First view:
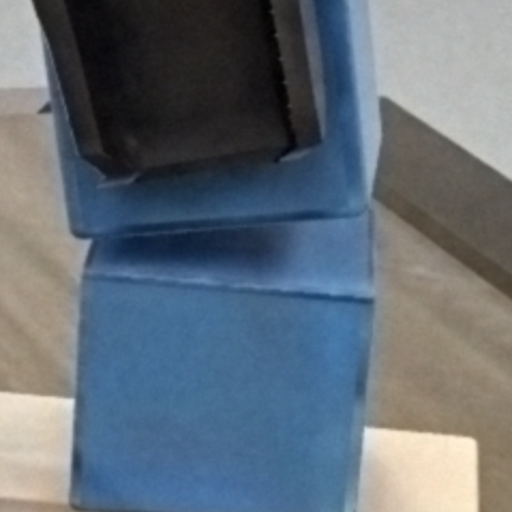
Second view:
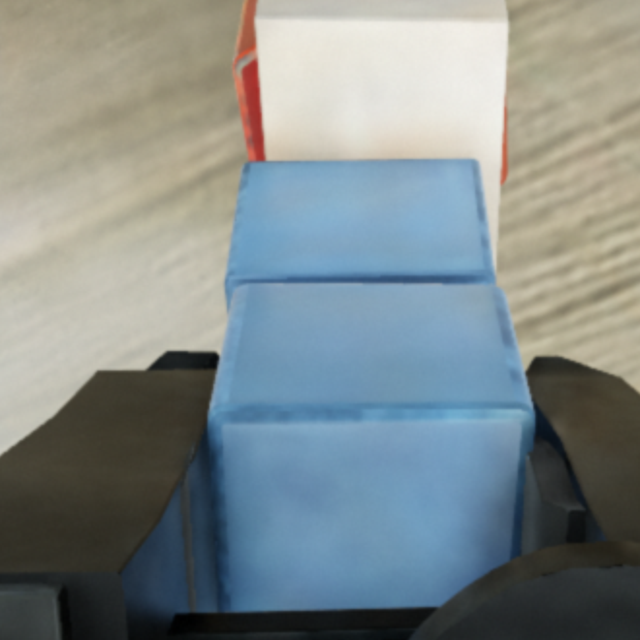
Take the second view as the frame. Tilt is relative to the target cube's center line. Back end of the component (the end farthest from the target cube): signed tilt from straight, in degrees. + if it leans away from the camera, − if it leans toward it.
-10.6°

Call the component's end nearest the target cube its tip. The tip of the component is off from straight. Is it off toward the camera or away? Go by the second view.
away

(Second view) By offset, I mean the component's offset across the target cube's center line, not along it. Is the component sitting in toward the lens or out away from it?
in

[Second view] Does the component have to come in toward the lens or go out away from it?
out

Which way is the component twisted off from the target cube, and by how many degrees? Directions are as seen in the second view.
Clockwise, 2.5°

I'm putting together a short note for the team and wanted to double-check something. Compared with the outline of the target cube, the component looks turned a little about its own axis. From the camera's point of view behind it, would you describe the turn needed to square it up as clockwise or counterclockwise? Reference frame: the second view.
Counterclockwise

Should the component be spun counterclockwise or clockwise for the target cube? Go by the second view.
Counterclockwise
